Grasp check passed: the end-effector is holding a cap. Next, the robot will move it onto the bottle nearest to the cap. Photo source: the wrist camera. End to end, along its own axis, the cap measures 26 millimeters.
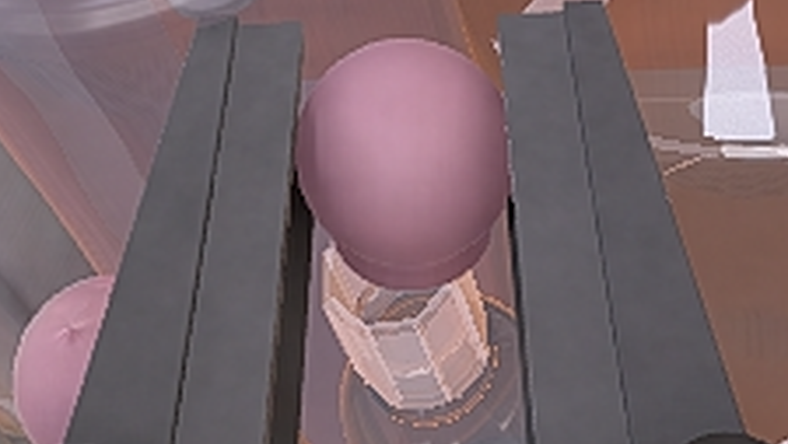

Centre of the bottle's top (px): (389,265)
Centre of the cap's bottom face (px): (411,223)
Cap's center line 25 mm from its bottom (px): (400,76)
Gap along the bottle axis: 8.6 mm
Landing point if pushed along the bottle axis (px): (426,260)
